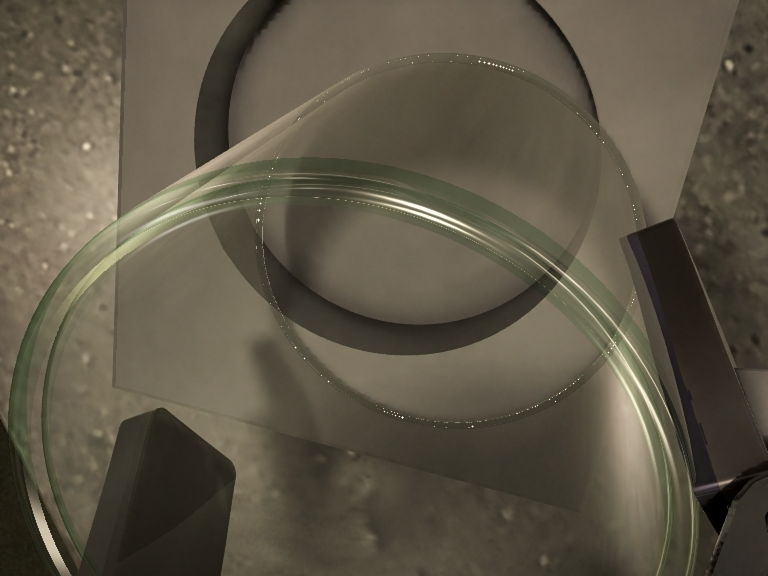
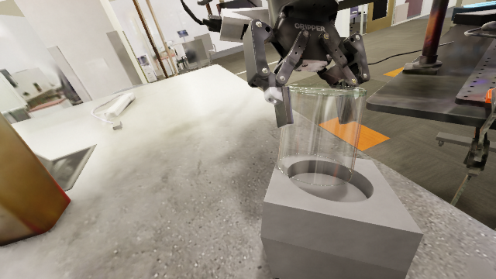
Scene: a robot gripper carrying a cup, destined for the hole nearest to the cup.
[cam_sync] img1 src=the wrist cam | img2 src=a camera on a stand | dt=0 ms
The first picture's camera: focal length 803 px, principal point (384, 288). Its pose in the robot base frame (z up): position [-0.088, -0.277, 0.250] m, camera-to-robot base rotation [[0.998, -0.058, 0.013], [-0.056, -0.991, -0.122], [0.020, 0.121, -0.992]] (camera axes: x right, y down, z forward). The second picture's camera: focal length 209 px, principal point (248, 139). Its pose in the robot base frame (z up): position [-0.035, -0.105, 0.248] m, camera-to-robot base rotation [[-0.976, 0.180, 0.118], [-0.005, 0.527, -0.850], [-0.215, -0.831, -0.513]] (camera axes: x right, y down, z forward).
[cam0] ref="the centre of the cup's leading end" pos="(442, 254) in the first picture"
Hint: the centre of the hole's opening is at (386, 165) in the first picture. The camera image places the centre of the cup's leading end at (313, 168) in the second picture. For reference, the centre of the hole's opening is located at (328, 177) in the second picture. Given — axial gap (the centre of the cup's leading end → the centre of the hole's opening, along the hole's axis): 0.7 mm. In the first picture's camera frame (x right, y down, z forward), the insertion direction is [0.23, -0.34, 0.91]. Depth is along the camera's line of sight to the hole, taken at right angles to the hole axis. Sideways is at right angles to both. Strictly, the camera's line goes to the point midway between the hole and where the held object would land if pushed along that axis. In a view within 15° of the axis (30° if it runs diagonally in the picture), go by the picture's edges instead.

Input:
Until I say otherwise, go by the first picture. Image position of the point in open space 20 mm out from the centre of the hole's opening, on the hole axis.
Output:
(361, 187)
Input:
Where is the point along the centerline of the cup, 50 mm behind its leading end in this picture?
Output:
(395, 358)
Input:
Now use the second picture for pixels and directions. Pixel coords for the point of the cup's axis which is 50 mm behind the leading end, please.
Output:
(319, 125)
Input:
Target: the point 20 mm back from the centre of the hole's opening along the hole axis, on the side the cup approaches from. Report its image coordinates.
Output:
(331, 160)
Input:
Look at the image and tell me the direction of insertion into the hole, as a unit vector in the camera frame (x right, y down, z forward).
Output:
[-0.05, 0.94, 0.34]
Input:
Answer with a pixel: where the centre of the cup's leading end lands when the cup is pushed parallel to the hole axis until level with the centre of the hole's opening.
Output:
(313, 168)
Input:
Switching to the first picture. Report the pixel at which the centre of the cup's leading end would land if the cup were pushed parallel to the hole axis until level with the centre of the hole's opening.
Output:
(442, 253)
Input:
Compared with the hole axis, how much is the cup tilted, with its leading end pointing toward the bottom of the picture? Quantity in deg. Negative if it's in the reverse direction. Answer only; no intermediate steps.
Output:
-1
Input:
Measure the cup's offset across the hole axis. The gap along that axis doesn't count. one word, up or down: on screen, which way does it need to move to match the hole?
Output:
up
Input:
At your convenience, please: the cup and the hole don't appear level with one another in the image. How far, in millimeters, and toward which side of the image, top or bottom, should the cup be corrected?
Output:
Toward the top, 17.9 mm
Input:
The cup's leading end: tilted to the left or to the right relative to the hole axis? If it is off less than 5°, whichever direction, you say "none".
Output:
none
